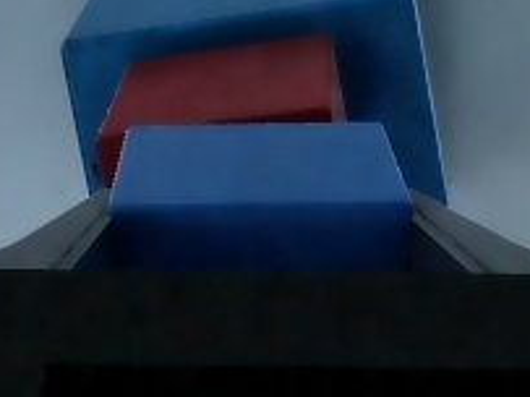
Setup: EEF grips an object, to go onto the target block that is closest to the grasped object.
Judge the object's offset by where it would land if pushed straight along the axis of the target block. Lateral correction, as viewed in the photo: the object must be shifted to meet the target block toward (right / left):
Left
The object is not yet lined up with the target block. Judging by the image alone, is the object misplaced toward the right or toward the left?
Toward the right
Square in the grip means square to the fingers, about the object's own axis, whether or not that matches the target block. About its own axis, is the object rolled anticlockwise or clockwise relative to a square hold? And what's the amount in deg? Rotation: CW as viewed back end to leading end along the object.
anticlockwise, 1°
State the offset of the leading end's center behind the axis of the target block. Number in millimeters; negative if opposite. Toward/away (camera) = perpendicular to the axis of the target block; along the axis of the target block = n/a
-2.8
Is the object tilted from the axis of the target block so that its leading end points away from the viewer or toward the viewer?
away
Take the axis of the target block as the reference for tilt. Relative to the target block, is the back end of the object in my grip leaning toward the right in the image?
Yes
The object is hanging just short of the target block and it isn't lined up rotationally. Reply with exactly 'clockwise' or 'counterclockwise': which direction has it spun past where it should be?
clockwise
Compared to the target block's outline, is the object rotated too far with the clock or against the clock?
with
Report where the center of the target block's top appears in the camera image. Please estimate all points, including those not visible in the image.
(233, 241)
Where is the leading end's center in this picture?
(256, 247)
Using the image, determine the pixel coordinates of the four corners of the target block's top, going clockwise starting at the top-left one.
(92, 138), (331, 105), (374, 344), (139, 371)
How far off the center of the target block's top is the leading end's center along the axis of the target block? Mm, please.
6.0 mm
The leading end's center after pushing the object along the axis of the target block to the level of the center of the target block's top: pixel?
(259, 224)
